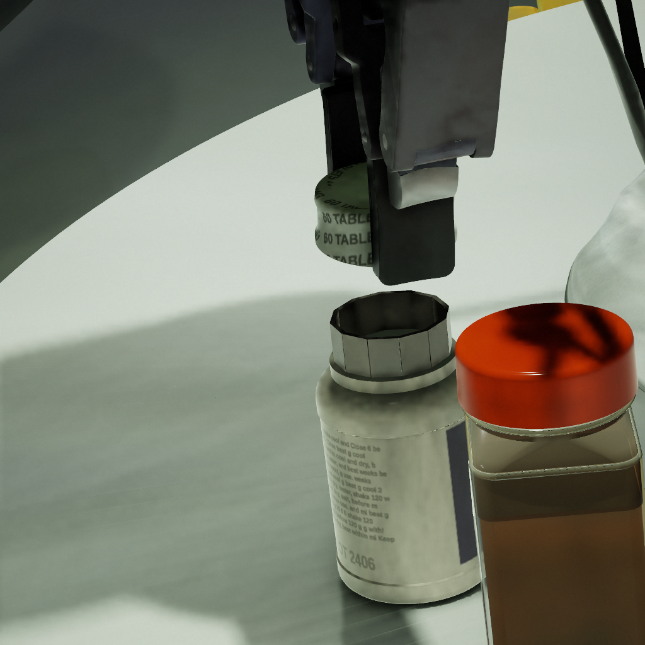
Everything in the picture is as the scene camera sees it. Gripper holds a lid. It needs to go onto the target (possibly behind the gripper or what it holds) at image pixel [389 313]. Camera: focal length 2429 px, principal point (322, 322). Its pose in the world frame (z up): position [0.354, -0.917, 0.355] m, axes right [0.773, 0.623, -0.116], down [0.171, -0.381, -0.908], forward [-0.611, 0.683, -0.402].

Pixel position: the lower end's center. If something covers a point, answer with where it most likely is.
(386, 236)
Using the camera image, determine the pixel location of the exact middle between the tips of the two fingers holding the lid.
(389, 245)
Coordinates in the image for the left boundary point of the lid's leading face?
(315, 239)
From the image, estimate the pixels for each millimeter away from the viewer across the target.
1.4
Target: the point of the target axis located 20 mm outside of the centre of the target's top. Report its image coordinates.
(381, 247)
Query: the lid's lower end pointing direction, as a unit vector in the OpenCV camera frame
[0.04, 0.89, 0.46]
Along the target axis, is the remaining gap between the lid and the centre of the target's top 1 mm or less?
No
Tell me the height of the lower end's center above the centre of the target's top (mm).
22 mm
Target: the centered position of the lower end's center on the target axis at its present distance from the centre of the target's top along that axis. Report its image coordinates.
(380, 239)
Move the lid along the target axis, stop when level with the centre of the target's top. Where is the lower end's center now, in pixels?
(394, 310)
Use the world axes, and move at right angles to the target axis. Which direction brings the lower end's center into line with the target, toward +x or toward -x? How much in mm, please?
0 mm
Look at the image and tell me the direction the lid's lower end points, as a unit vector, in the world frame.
[-0.10, 0.00, -1.00]
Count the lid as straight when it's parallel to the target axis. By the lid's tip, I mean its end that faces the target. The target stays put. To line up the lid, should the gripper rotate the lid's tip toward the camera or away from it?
Rotate the tip 3° toward the camera.
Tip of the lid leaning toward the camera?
No
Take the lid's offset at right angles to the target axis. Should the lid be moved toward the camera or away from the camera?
toward the camera
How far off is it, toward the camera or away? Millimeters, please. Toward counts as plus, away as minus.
-2 mm
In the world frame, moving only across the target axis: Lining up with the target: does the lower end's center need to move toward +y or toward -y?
-y
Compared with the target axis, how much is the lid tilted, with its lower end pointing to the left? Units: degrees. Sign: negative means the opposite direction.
4
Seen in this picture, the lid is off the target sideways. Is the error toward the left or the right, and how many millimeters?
Toward the right, 2 mm
